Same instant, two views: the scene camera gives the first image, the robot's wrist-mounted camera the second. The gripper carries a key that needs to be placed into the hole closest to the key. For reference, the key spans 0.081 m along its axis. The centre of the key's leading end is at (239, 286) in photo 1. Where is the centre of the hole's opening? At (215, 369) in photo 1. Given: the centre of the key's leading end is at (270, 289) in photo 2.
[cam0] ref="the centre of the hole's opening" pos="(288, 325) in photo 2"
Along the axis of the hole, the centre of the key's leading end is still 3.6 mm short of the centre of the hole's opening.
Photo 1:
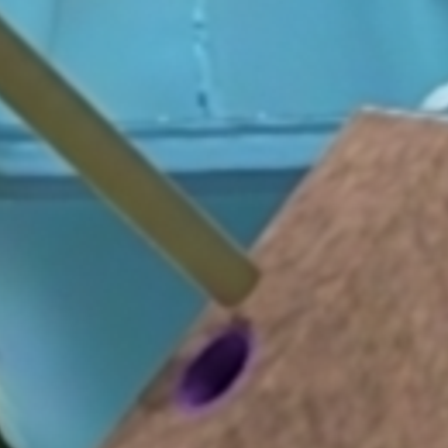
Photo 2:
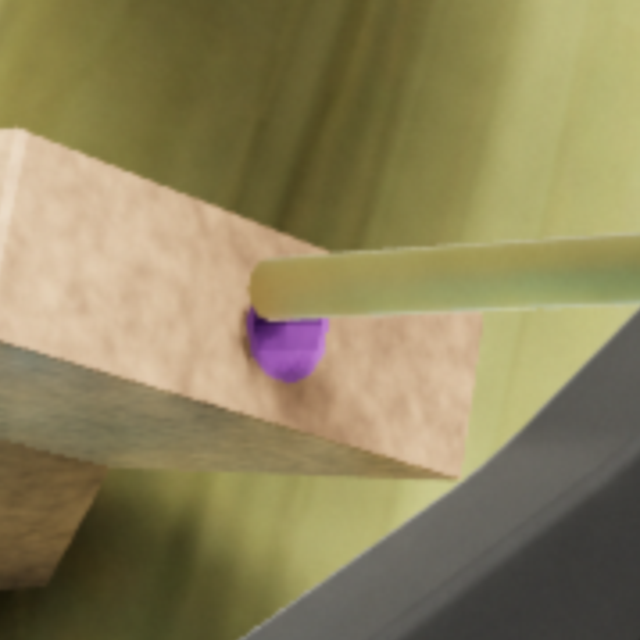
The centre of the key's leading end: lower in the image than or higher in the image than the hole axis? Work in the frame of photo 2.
higher
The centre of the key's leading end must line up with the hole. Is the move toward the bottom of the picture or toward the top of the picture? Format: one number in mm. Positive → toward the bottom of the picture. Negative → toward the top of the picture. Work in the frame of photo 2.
2.7
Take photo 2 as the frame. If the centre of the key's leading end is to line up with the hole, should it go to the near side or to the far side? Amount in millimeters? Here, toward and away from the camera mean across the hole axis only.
far side, 5.7 mm
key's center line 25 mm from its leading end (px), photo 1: (19, 81)
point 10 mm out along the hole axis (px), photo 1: (132, 298)
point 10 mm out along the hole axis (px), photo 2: (390, 323)
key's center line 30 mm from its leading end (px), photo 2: (615, 271)
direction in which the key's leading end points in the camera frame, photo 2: [-0.80, 0.07, 0.59]
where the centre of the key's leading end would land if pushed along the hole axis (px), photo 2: (233, 290)
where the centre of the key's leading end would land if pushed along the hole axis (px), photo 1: (267, 312)
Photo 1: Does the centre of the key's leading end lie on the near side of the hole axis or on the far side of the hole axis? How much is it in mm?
near side, 0.2 mm
